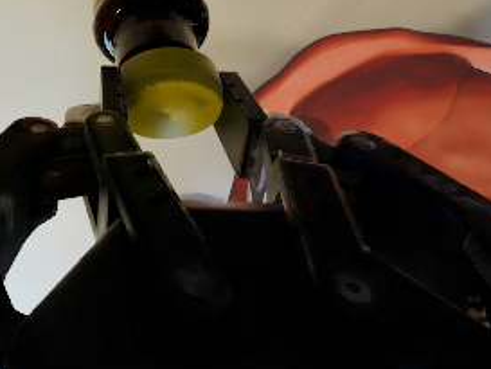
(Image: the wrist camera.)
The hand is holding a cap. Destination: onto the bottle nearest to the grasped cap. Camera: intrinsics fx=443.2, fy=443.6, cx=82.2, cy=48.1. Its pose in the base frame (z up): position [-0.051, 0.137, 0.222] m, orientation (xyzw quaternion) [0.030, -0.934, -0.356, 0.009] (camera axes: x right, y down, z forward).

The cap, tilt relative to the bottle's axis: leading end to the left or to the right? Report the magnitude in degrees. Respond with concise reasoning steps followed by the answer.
Leading end at (165, 81)
10 mm back along its center line: (167, 103)
If it were straight, that would be at (168, 101)
The difference has a component of 1.0 px to the left
At about 2.76 px/mm, that's 1.0 / 2.76 = 0.4 mm
Its rear end leans asin(0.4 / 10) = 2° that way, so its leading end points to the right
Answer: 2° right

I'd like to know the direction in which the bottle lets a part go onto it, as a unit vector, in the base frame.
[0.00, 0.00, -1.00]

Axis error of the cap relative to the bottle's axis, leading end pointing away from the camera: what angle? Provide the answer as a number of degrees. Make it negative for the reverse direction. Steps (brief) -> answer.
If it were straight, the cap would be seen about 47° from end-on
It's seen about 53° from end-on
Its rear end leans 53 - 47 = 6° further from the camera, so its leading end points nearer to the camera
Answer: -6

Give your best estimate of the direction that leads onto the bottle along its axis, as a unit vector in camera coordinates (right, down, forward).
[0.00, -0.66, 0.75]

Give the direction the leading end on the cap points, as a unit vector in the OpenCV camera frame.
[0.01, -0.75, 0.66]

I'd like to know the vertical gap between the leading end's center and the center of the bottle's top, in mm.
2.6

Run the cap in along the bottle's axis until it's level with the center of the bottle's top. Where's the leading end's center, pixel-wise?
(164, 76)

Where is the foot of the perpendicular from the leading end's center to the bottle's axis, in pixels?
(160, 77)

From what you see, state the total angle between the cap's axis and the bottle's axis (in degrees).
7
